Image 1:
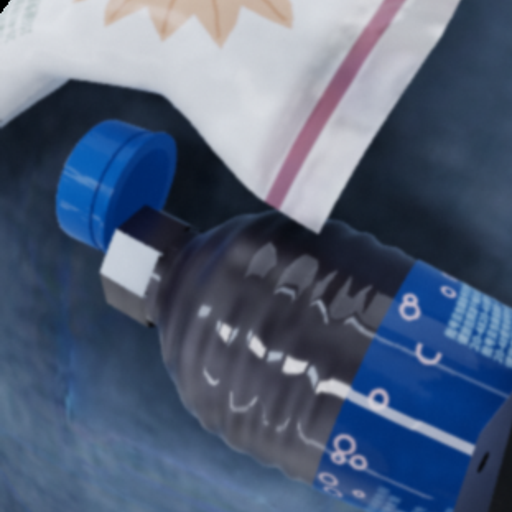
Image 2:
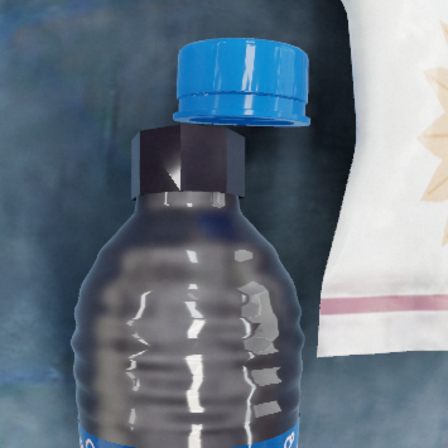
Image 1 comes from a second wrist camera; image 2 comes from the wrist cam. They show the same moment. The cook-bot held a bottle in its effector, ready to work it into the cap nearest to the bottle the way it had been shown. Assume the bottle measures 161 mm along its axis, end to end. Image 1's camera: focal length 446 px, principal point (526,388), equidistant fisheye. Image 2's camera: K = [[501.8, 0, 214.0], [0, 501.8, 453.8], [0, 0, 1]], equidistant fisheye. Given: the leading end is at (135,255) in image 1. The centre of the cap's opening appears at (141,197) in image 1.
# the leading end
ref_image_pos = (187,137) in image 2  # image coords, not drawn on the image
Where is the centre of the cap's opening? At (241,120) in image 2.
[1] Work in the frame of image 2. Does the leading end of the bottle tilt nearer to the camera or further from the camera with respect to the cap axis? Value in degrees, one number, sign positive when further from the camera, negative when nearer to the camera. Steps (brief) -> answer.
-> If it were straight, the bottle would be seen about 88° from end-on
It's seen about 77° from end-on
Its tail end leans 88 - 77 = 11° nearer to the camera, so its leading end points further from the camera
Answer: 11

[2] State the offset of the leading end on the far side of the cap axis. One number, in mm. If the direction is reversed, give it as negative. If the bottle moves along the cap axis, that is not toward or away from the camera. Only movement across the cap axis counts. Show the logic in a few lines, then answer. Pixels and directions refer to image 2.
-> Image 2: leading end at (187,137), cap at (241,120)
Image 1: leading end at (135,255), cap at (141,197)
Let g be the gap along the axis, d the offset away from image 2's camera, and s the offset to the right in image 2
s ≈ -12.6 mm
In image 2 it looks 4.3 mm out along the axis: 1.0 g + 0.08 d = 4.3
In image 1 it looks 4.1 mm out along the axis: 0.89 g + 0.43 d - 0.15 s = 4.1
Solving: g = 4.7 mm, d = -4.5 mm
Answer: -4.5

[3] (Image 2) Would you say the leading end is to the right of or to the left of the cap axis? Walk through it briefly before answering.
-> Leading end at (187,137), cap at (241,120)
Gap along the axis ≈ 4.7 mm
Pushed straight in, it lands at (187,118)
Its miss has a component of 53.9 px to the left
Scale that way ≈ 4.29 px/mm
Offset = 53.9 / 4.29 = 12.6 mm
Answer: left

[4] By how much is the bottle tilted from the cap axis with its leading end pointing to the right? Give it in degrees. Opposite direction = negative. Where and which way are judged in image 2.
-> -1
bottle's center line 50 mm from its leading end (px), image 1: (297,340)
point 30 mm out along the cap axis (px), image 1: (239,237)
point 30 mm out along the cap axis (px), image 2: (238,237)
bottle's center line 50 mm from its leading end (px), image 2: (187,343)
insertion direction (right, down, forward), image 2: [0.02, -0.83, -0.55]
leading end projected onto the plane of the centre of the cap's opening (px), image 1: (121,249)
